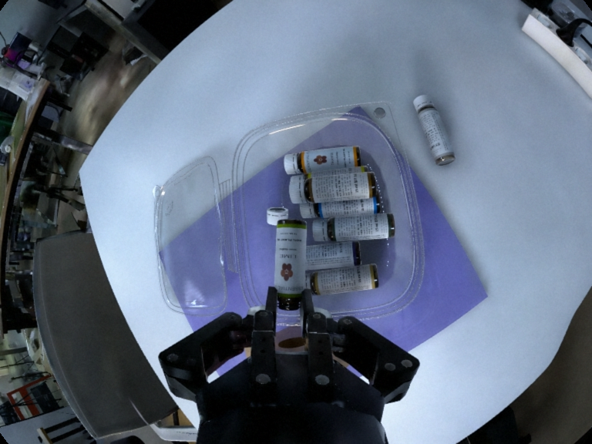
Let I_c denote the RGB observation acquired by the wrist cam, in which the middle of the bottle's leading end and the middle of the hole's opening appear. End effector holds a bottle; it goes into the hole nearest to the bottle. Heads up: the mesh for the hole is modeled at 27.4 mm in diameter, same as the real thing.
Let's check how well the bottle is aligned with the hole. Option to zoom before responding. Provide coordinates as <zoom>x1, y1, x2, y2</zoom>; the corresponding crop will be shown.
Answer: <zoom>230, 220, 410, 400</zoom>
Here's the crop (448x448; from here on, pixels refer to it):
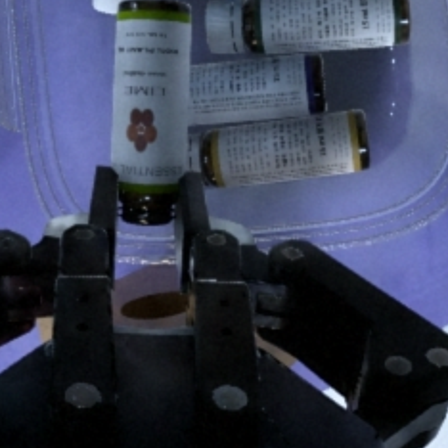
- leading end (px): [146, 220]
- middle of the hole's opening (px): [160, 304]
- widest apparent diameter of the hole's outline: 83 px
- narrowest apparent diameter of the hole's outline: 25 px
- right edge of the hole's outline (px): [201, 297]
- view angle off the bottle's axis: 77.2°
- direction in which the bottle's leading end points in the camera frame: [-0.04, 0.99, -0.12]
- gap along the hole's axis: 30.6 mm
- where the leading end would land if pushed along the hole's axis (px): [161, 308]
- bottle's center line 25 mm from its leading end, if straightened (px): [134, 144]
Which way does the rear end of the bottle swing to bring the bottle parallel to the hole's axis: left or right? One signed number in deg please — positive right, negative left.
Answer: -11.0
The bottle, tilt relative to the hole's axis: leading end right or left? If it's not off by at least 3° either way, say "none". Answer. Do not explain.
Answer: left
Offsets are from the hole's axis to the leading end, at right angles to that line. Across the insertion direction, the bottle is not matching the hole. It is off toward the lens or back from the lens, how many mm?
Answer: Toward the lens, 4.1 mm.
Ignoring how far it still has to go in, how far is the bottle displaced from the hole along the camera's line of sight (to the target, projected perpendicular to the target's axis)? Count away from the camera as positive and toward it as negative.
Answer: -4.1 mm
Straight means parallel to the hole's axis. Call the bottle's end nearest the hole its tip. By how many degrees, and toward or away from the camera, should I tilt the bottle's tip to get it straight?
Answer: 2.5 degrees, toward the camera.
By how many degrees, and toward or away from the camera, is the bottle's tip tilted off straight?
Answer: 2.5 degrees, away from the camera.
